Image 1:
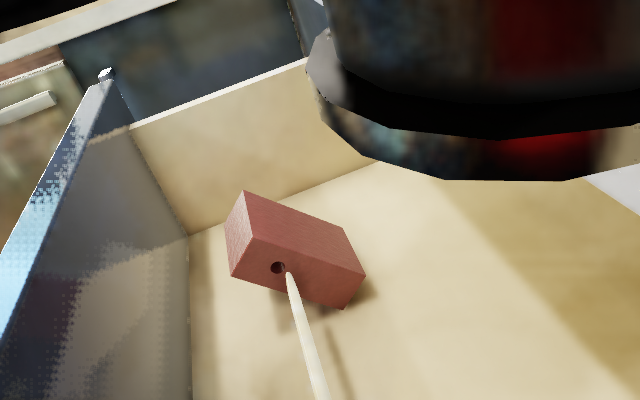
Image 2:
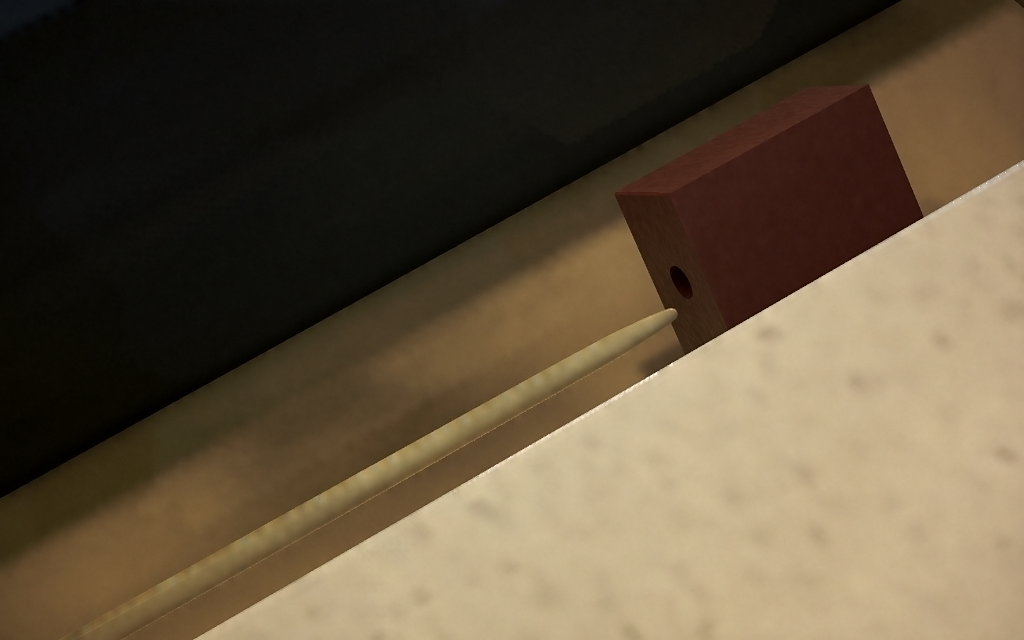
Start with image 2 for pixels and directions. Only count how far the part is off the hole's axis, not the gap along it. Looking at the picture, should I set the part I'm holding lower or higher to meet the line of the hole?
higher
